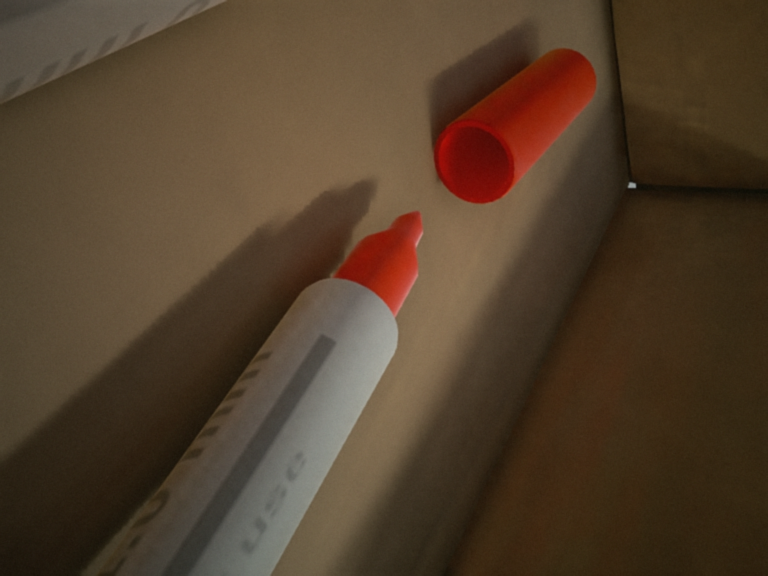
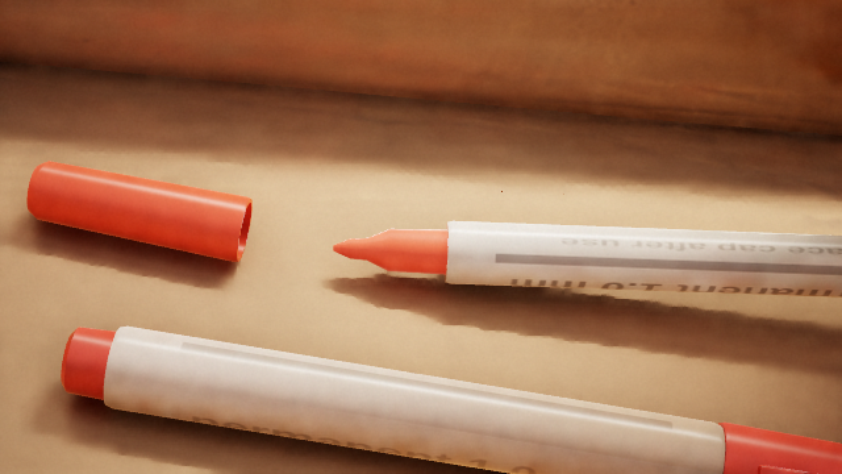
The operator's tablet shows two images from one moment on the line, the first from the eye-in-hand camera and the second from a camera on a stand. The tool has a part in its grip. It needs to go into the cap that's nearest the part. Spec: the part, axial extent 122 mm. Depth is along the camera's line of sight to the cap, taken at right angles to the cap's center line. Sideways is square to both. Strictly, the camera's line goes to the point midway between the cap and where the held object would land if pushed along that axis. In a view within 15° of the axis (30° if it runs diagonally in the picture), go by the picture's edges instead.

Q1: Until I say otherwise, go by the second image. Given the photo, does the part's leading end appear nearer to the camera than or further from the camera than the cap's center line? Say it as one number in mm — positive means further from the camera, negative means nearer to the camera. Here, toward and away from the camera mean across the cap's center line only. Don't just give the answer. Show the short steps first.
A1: The second image: leading end at [333, 248], cap at [244, 230]
The first image: leading end at [417, 214], cap at [473, 163]
Let g be the gap along the axis, d the offset away from the second image's camera, and s the offset downward in the second image
s ≈ 0.1 mm
In the second image it looks 15.9 mm out along the axis: 0.99 g + 0.13 d = 15.9
In the first image it looks 8.8 mm out along the axis: 0.53 g + 0.83 d + 0.16 s = 8.8
Solving: g = 16.0 mm, d = 0.4 mm
=> 0.4

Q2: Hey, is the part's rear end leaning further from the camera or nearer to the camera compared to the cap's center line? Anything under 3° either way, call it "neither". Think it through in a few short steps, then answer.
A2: If it were straight, the part would be seen about 86° from end-on
It's seen about 90° from end-on
Its rear end leans 90 - 86 = 4° further from the camera, so its leading end points nearer to the camera
=> further

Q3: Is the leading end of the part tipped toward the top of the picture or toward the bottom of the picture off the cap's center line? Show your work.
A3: Leading end at [333, 248]
50 mm back along its center line: [612, 258]
If it were straight, that would be at [610, 303]
The difference has a component of 44.8 px toward the top of the picture
At about 5.62 px/mm, that's 44.8 / 5.62 = 8.0 mm
Its rear end leans asin(8.0 / 50) = 9° that way, so its leading end points toward the bottom of the picture
=> down
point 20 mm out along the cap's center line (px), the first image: [403, 226]
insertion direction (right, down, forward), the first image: [0.47, -0.46, 0.75]
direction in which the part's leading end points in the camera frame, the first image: [0.37, -0.59, 0.72]
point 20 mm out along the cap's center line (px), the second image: [355, 252]
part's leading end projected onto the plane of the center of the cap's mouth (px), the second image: [245, 230]
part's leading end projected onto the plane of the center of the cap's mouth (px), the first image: [471, 164]
